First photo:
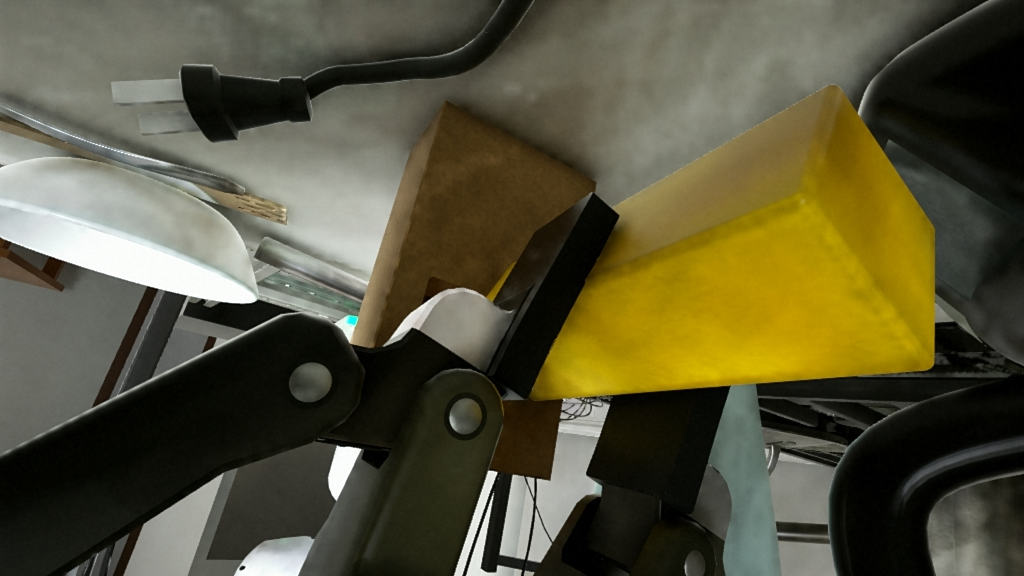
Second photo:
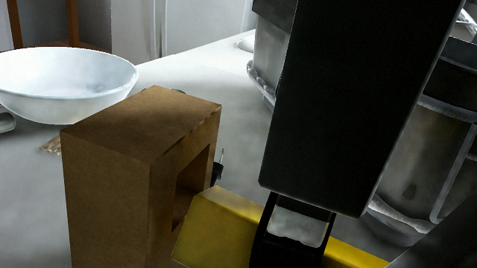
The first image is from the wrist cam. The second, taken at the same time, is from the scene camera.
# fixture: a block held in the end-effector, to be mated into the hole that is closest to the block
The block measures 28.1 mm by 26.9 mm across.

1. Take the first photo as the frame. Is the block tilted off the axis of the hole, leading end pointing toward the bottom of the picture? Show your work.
Leading end at (522, 330)
50 mm back along its center line: (669, 283)
If it were straight, that would be at (665, 301)
The difference has a component of 17.5 px toward the top of the picture
At about 5.57 px/mm, that's 17.5 / 5.57 = 3.1 mm
Its back end leans asin(3.1 / 50) = 4° that way, so its leading end points toward the bottom of the picture
Answer: Yes
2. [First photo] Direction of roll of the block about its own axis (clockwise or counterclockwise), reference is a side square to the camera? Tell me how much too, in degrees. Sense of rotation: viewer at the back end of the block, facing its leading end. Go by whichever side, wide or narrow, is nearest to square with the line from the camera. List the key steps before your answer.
Across its leading end, its midline runs from (485, 296) to (556, 363)
Square to the camera, that would run from (506, 282) to (537, 380)
So it's rolled about 33° counterclockwise
Answer: Counterclockwise, 33°
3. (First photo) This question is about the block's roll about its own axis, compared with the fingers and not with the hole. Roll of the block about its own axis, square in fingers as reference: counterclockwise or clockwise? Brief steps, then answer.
Across its leading end, its midline runs from (485, 296) to (556, 363)
Square in the fingers, that would run from (483, 300) to (558, 359)
So it's rolled about 6° clockwise
Answer: Clockwise
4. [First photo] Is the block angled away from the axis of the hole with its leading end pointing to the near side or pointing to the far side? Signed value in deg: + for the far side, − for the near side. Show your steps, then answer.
If it were straight, the block would be seen about 32° from end-on
It's seen about 34° from end-on
Its back end leans 34 - 32 = 2° to the far side, so its leading end points to the near side
Answer: -2
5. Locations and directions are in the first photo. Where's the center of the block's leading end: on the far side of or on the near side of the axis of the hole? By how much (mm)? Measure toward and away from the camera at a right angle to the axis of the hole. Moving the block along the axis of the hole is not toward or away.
Far side, 12.8 mm
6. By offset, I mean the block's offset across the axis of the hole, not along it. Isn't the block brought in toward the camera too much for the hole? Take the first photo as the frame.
No
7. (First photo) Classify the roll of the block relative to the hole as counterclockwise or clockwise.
Clockwise
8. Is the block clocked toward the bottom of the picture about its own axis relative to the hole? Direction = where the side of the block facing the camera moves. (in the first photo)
No
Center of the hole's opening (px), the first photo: (468, 344)
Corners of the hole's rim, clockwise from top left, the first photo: (429, 274), (526, 309), (506, 412), (399, 386)
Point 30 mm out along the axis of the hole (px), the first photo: (526, 333)
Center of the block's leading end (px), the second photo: (194, 218)
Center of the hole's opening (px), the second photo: (191, 186)
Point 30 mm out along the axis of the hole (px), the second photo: (255, 209)
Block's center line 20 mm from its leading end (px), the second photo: (237, 238)
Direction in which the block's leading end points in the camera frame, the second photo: [-0.91, -0.37, 0.21]
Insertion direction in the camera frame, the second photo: [-0.93, -0.29, 0.24]
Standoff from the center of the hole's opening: 7.7 mm
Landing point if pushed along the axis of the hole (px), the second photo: (177, 211)
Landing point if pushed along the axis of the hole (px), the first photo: (508, 333)
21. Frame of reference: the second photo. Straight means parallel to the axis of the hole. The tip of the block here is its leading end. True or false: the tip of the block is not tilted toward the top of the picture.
False
